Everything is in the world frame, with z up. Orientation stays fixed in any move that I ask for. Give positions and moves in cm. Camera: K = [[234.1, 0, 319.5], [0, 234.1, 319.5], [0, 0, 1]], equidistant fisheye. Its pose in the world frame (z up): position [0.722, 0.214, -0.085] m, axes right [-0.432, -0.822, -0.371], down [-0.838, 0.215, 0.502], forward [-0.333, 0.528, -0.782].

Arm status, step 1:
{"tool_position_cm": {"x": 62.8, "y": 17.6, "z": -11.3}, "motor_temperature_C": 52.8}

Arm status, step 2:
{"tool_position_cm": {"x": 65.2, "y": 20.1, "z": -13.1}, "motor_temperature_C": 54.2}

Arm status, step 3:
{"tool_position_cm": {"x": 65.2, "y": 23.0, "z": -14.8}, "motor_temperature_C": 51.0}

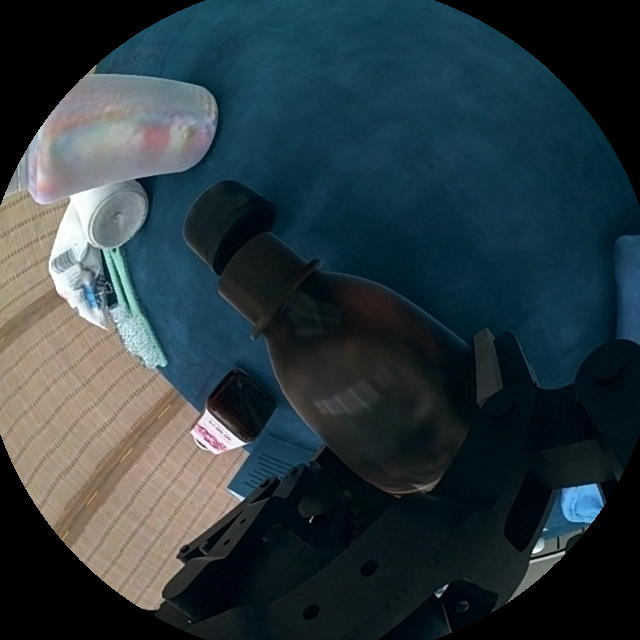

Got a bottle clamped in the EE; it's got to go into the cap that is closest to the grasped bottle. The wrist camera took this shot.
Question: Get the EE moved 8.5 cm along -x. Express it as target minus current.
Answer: {"x": -8.5, "y": 0.0, "z": 0.0}
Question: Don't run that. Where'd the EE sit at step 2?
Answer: {"x": 65.2, "y": 20.1, "z": -13.1}
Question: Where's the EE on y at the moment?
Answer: 23.0 cm
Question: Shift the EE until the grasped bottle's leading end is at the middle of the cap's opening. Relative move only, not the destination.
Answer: {"x": 0.7, "y": 0.2, "z": -0.8}
